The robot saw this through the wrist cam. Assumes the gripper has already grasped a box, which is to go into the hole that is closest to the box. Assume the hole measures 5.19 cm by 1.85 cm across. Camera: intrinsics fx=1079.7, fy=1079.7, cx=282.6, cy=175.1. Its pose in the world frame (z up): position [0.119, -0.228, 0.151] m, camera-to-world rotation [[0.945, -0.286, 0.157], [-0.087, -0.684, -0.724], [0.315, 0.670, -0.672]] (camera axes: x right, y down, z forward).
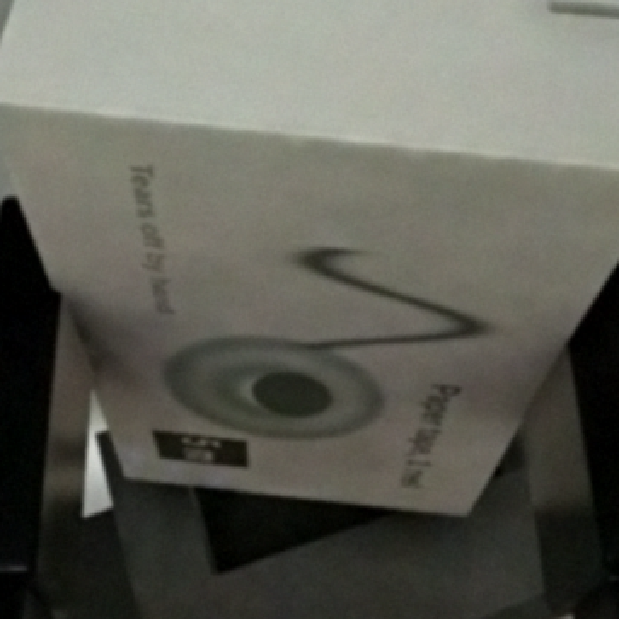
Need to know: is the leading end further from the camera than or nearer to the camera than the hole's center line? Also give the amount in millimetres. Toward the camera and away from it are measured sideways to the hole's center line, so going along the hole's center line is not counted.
0.4 mm further
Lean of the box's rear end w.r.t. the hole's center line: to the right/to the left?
Right
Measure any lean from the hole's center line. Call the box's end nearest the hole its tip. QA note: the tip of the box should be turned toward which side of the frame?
Right
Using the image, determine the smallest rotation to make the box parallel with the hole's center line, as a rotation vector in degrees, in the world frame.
[-2, -1, 3]
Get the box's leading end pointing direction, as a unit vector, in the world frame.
[-0.03, -0.97, -0.23]
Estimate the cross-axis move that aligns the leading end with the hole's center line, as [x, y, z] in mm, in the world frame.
[8.1, -0.4, 3.1]
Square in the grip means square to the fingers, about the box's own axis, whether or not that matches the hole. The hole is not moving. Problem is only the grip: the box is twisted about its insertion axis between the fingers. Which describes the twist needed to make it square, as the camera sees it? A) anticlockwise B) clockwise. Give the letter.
A
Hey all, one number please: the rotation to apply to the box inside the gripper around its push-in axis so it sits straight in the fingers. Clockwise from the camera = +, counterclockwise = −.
-7°
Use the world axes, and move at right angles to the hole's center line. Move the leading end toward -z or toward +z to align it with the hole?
+z
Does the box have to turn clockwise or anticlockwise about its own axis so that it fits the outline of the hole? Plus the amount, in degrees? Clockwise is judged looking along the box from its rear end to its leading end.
24 degrees anticlockwise
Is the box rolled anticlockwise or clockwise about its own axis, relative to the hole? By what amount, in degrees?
24 degrees clockwise
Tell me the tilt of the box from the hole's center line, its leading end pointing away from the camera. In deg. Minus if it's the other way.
1
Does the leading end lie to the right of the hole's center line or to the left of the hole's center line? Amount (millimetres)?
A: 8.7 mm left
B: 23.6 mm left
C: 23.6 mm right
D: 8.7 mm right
A
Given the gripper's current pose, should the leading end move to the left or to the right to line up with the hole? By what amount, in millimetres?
8.7 mm right
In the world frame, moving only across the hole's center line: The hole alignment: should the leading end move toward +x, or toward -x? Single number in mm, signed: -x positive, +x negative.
-8.1
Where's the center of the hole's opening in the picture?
[359, 458]
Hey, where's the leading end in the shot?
[300, 444]
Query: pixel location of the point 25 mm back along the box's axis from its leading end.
[307, 382]
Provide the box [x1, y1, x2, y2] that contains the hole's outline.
[178, 350, 544, 577]
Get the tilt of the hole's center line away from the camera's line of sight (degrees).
17
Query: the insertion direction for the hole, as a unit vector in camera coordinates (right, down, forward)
[0.05, 0.53, 0.85]
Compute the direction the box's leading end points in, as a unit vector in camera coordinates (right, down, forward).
[-0.02, 0.52, 0.85]
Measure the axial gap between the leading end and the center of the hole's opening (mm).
6.1
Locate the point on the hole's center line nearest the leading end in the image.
[360, 445]
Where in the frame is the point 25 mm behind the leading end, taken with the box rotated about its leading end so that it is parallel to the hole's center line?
[294, 381]
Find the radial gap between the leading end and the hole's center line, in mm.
8.7
